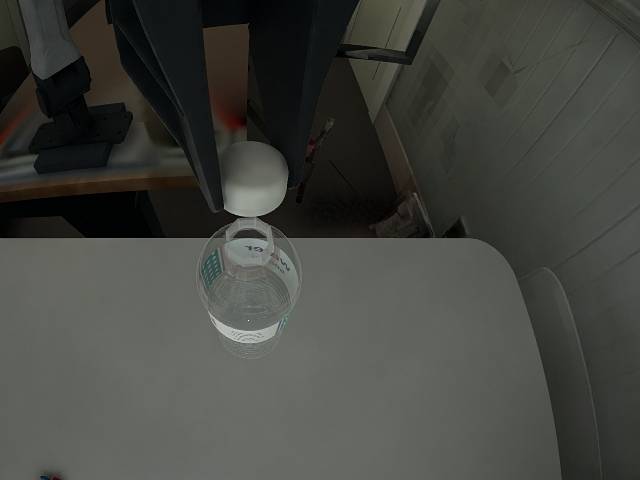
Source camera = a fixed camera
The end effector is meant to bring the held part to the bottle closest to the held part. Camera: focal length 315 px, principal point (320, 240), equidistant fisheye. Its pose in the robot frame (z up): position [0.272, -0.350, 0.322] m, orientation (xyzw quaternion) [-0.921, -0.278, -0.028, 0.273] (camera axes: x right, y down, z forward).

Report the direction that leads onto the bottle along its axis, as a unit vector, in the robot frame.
[0.00, 0.00, -1.00]

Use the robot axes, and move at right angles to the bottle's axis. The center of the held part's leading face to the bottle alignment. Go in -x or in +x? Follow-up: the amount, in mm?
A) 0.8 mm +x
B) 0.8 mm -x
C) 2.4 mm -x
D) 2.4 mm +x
D

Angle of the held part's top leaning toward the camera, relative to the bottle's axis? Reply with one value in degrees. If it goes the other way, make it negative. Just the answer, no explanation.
-2

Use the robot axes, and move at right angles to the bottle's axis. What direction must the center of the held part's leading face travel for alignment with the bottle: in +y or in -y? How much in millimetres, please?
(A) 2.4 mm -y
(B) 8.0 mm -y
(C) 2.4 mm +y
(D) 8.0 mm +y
A

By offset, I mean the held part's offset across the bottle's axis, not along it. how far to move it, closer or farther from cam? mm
closer, 3.4 mm

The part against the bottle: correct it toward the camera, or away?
toward the camera

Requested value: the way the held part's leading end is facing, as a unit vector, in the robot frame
[0.00, -0.03, -1.00]

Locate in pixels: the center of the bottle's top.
(249, 236)

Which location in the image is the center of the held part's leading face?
(249, 186)

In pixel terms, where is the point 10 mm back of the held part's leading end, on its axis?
(250, 168)

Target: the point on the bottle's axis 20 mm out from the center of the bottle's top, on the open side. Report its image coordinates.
(249, 212)

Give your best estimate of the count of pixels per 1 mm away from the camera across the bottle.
1.9

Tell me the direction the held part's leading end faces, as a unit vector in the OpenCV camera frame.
[-0.22, 0.51, 0.83]

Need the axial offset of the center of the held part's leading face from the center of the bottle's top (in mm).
33.1

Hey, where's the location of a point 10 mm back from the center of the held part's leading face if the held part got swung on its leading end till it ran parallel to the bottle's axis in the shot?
(250, 169)

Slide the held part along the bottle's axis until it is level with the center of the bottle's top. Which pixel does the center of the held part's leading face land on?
(248, 230)

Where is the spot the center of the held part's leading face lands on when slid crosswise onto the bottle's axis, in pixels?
(250, 193)
